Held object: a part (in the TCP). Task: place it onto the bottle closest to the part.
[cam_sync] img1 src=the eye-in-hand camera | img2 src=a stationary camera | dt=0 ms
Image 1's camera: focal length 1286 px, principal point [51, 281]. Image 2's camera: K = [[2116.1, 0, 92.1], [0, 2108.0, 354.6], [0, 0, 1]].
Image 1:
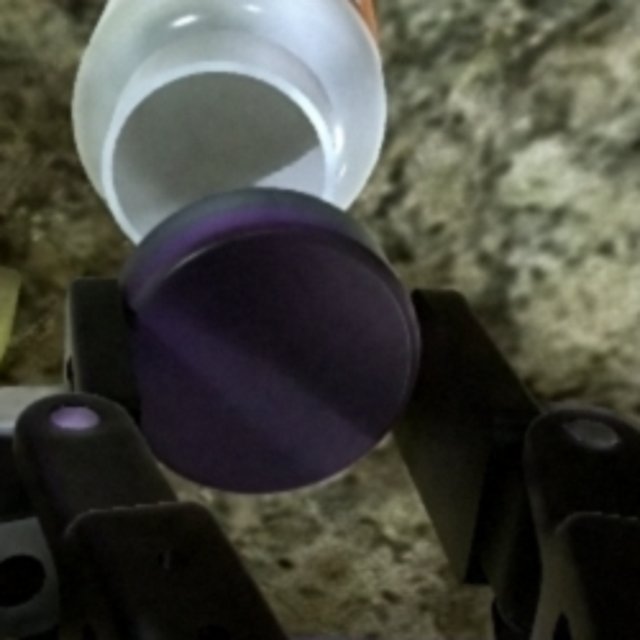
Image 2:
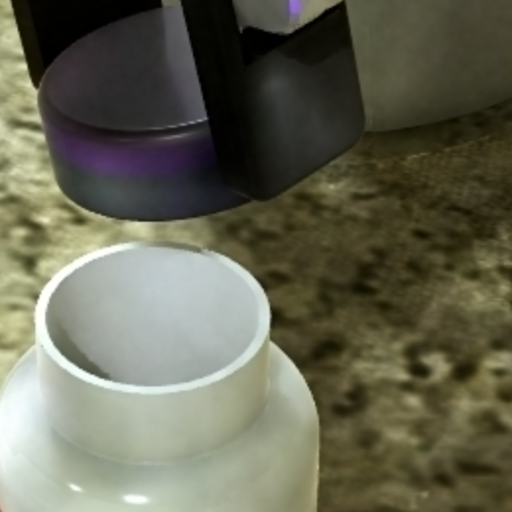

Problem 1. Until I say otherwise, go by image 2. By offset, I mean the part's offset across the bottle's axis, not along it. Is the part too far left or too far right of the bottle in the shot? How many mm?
Right, 5.5 mm

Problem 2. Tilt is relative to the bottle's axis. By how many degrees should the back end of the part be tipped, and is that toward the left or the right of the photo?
10°, toward the right.

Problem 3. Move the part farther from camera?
No

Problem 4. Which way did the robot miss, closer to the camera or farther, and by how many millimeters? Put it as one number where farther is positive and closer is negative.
+13.5 mm

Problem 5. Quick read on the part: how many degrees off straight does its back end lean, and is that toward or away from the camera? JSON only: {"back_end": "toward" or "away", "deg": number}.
{"back_end": "away", "deg": 6}
